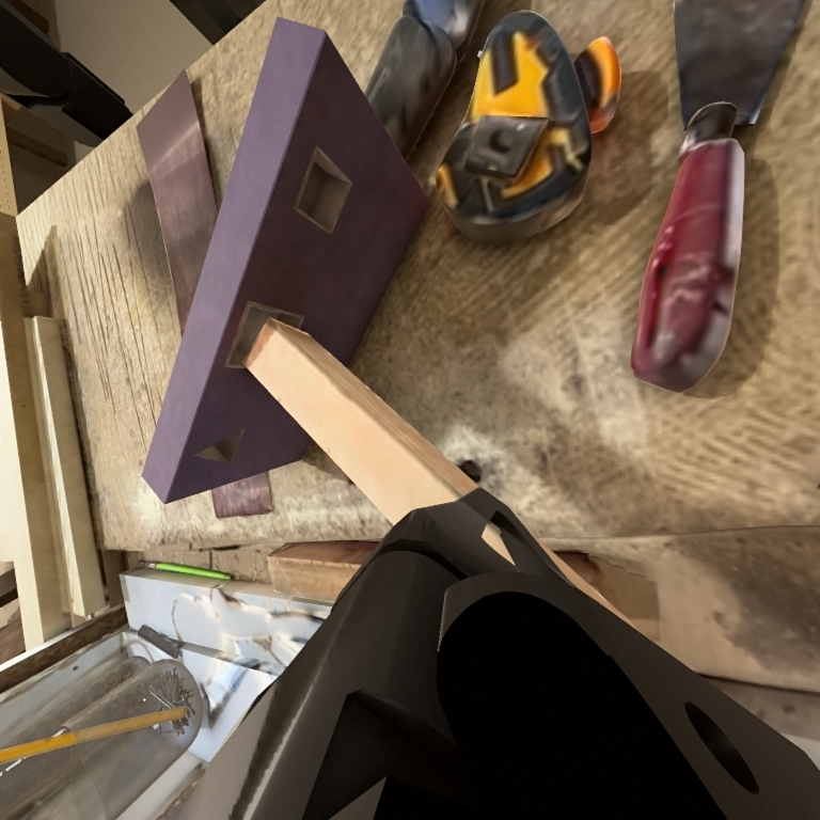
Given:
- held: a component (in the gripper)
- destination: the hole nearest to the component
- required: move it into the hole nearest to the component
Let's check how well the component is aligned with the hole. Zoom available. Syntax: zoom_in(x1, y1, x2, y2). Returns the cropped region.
zoom_in(220, 210, 460, 450)
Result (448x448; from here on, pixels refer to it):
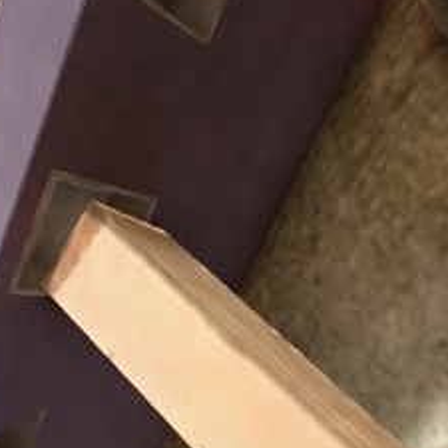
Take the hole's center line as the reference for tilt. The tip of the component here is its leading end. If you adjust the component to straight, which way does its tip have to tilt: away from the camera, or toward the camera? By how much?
Toward the camera, 2 degrees
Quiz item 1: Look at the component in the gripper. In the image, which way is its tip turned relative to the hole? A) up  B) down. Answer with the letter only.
A
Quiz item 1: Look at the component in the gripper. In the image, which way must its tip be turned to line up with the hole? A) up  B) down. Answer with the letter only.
B
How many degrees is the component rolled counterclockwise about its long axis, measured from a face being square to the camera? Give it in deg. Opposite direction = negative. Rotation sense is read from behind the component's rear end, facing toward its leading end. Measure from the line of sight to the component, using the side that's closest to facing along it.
21
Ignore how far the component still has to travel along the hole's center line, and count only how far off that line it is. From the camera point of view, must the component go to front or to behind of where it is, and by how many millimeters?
To front, 2.9 mm
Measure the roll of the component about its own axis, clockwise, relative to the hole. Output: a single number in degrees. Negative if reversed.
8
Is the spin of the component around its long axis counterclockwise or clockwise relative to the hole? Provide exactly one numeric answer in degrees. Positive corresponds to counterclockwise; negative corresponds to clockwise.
-8
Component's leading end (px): (106, 256)
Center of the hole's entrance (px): (88, 243)
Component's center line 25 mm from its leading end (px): (160, 308)
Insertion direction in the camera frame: [-0.77, -0.57, 0.29]
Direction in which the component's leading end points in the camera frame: [-0.71, -0.62, 0.32]
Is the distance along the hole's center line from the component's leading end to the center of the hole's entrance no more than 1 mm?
No
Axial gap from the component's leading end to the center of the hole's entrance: 4.7 mm
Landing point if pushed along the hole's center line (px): (95, 247)
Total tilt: 5°
